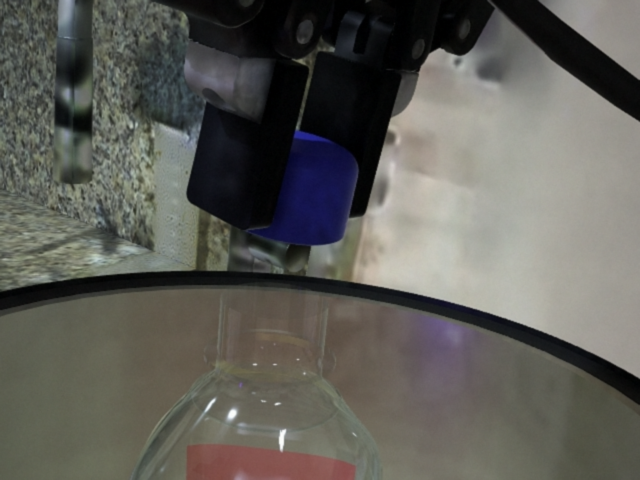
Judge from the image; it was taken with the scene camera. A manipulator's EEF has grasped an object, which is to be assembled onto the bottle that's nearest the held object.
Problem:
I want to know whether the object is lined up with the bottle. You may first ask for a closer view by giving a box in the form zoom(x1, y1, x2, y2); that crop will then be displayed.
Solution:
zoom(140, 100, 410, 370)
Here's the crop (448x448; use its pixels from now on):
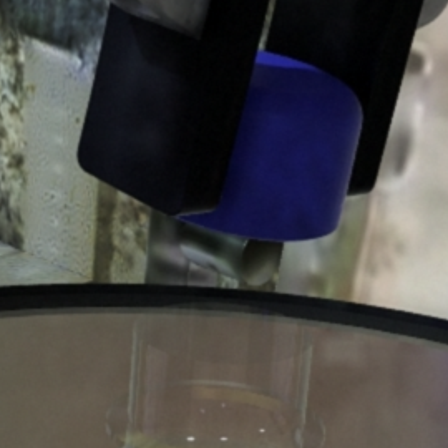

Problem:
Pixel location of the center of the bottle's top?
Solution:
(223, 331)

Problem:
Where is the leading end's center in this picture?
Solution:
(234, 200)

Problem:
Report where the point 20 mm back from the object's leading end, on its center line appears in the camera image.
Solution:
(264, 70)

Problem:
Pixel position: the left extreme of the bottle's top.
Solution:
(133, 324)

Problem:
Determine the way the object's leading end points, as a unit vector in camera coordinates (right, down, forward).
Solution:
[-0.22, 0.92, 0.32]

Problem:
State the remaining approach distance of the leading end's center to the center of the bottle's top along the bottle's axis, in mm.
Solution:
16.3 mm

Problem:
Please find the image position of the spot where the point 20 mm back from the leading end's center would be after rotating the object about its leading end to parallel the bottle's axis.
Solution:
(245, 65)

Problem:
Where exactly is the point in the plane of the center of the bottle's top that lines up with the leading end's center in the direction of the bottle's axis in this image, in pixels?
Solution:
(225, 305)

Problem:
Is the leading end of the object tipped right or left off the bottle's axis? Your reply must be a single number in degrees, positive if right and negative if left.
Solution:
-8

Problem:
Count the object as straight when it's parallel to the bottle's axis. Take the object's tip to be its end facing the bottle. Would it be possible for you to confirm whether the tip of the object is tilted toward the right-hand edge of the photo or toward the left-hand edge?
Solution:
It is tilted toward the left-hand edge.

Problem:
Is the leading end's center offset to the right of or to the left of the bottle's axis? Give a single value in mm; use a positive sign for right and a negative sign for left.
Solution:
0.0

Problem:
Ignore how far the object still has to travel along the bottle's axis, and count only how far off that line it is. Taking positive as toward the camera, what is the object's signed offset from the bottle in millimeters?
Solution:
-11.5 mm

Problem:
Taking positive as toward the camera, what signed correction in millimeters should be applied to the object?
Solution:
+11.5 mm

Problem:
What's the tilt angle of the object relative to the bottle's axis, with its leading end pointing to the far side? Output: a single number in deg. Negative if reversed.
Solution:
+4

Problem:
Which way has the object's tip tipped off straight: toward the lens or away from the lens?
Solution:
Away from the lens, by 4°.
